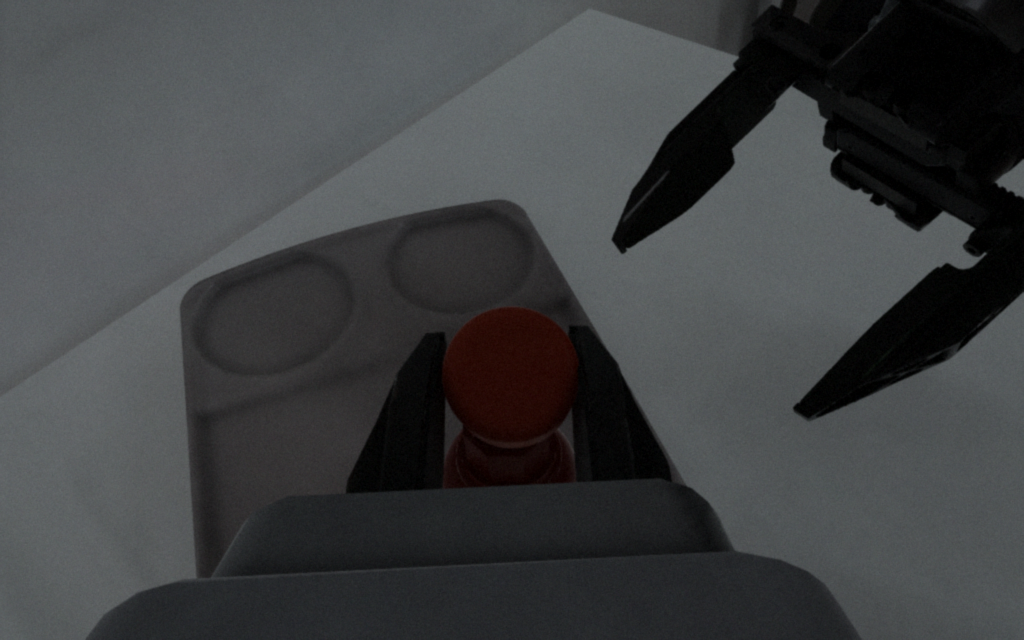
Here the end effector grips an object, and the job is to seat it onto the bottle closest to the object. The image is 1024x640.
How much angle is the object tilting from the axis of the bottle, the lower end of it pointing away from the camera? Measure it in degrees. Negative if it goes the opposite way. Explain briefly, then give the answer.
Lower end at (512, 385)
20 mm back along its center line: (510, 370)
If it were straight, that would be at (509, 336)
The difference has a component of 29.8 px nearer to the camera
At about 3.68 px/mm, that's 29.8 / 3.68 = 8.1 mm
Its top leans asin(8.1 / 20) = 24° that way, so its lower end points further from the camera
=> 24
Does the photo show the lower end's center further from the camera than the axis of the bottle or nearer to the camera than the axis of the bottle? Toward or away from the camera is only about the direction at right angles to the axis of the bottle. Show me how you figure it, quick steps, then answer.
Lower end at (512, 385), bottle at (506, 416)
Gap along the axis ≈ 19.7 mm
Pushed straight on, it lands at (514, 425)
Its miss has a component of 9.7 px nearer to the camera
Scale that way ≈ 3.22 px/mm
Offset = 9.7 / 3.22 = 3.0 mm
=> Nearer
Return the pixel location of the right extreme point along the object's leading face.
(573, 381)
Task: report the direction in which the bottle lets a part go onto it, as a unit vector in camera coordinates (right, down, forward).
[0.03, 0.63, 0.78]
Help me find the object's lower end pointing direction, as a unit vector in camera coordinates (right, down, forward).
[0.02, 0.26, 0.96]
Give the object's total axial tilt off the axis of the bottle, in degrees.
24 deg
